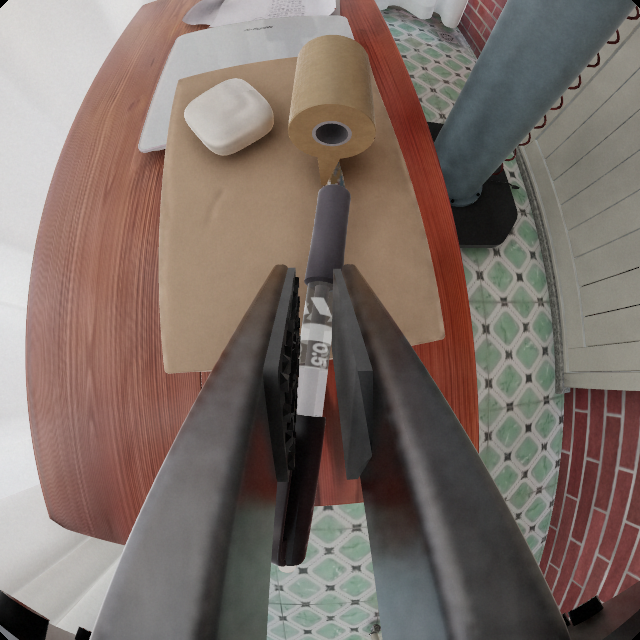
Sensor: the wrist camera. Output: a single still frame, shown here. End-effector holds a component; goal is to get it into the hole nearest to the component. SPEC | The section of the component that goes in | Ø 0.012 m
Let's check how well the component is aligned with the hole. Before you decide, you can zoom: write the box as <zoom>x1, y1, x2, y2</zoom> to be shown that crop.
<zoom>250, 90, 410, 250</zoom>
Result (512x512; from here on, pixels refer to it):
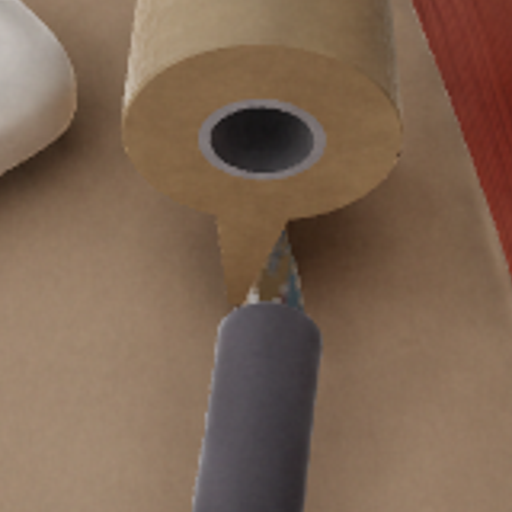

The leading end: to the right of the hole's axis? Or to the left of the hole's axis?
Right

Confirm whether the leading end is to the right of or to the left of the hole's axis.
Right

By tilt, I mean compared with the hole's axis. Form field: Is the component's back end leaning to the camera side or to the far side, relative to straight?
The back end leans 7° to the camera side.

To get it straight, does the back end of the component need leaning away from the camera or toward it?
Away from the camera

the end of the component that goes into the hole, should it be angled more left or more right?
left

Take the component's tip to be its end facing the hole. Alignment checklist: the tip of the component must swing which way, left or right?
left

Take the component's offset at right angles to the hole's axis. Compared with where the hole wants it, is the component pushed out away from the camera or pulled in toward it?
Pushed out

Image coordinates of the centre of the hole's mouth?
[262, 141]

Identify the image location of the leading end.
[284, 231]

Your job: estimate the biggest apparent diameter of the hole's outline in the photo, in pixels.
104 px

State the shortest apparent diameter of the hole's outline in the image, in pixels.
66 px

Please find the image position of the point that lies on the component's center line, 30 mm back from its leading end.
[258, 430]

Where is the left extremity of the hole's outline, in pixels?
[209, 141]

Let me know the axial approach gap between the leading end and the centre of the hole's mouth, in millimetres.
13.9 mm

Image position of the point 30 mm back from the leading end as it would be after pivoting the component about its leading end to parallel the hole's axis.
[282, 446]

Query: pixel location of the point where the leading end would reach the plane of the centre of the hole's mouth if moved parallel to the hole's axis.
[284, 150]
